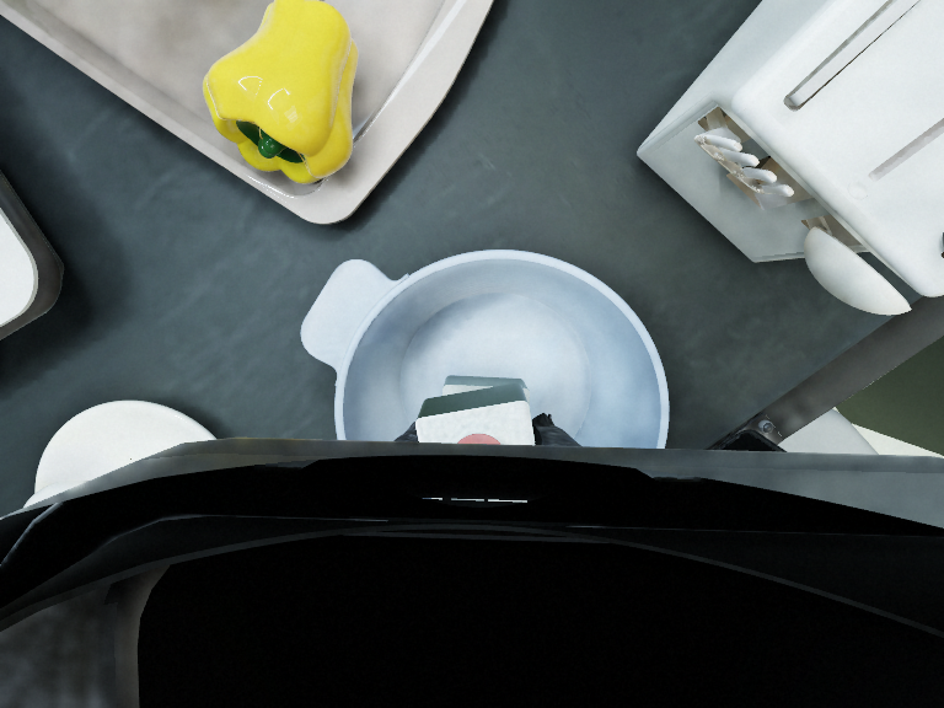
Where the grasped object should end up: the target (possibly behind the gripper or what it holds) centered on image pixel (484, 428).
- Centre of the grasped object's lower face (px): [480, 434]
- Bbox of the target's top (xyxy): [439, 384, 530, 470]
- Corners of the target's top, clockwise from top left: [442, 384], [530, 388], [525, 470], [439, 467]
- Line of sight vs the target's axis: 17°
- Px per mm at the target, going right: 2.4
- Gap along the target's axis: 20.3 mm
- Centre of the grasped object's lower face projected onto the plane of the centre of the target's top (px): [479, 419]
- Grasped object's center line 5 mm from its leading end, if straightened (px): [480, 439]
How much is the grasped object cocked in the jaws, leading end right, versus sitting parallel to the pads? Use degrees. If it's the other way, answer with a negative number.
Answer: 0
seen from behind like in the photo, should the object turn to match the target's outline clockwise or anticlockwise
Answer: clockwise
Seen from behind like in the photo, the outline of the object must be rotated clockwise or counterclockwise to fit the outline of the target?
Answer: clockwise
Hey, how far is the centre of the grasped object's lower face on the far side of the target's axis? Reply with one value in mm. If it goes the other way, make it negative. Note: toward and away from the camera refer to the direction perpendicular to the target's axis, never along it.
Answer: -3.8
